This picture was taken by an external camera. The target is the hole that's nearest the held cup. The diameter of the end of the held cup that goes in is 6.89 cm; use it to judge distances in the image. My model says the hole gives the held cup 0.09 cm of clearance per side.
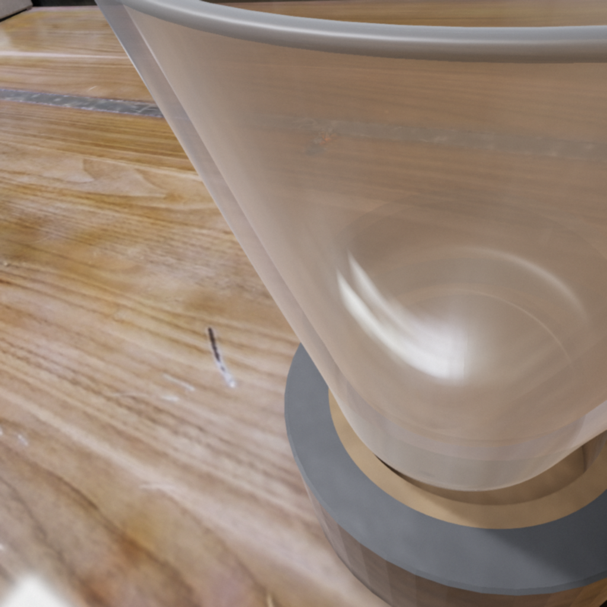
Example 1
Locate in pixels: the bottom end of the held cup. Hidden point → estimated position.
(453, 375)
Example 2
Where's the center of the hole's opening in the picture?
(470, 382)
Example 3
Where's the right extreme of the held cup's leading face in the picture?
(581, 394)
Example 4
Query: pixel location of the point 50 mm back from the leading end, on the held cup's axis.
(477, 234)
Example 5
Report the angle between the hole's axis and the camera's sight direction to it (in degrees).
36°
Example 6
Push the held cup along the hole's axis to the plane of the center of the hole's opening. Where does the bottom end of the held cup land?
(451, 409)
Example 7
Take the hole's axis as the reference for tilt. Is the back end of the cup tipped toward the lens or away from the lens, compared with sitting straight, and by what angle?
Toward the lens, 5°
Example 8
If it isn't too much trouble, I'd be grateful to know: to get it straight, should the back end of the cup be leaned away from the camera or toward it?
Away
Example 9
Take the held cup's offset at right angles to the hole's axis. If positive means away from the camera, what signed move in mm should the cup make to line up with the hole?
+9.8 mm
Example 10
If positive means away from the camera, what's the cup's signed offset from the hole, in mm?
-9.8 mm
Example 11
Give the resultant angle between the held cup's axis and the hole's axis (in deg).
6°
